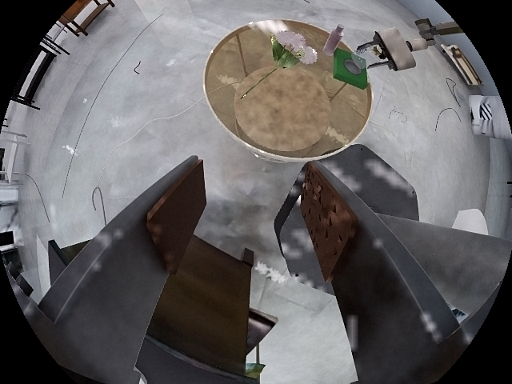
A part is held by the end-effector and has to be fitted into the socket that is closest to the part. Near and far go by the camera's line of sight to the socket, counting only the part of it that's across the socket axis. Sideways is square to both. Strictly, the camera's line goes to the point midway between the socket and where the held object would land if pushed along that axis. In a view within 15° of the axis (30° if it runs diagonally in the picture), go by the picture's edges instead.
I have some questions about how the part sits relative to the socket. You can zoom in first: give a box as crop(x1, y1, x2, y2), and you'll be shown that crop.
crop(310, 10, 410, 110)
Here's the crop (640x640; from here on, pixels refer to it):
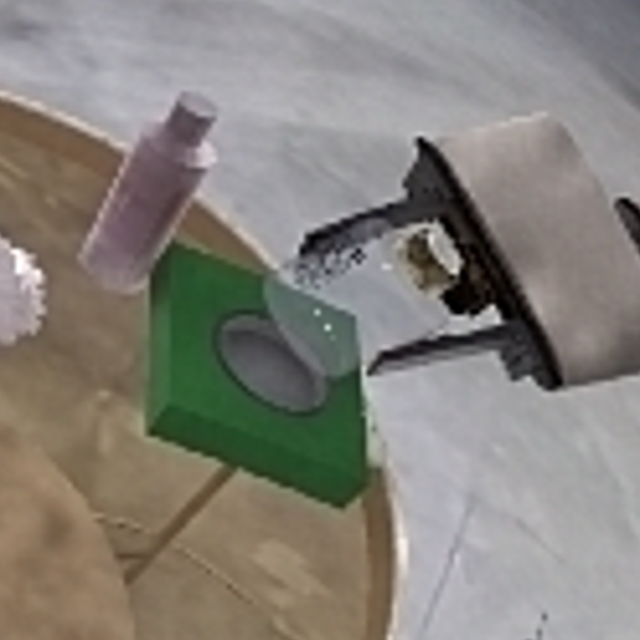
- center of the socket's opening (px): (274, 361)
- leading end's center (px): (302, 327)
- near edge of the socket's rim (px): (251, 390)
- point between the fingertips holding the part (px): (339, 304)
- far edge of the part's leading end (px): (312, 306)
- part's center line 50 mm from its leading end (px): (374, 289)
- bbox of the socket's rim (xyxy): [219, 315, 327, 410]
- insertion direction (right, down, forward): [0.00, -0.01, 1.00]
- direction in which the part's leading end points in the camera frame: [-0.40, -0.02, 0.92]
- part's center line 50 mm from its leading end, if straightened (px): (345, 273)
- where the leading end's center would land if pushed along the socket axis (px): (273, 362)
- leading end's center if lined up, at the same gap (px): (302, 326)
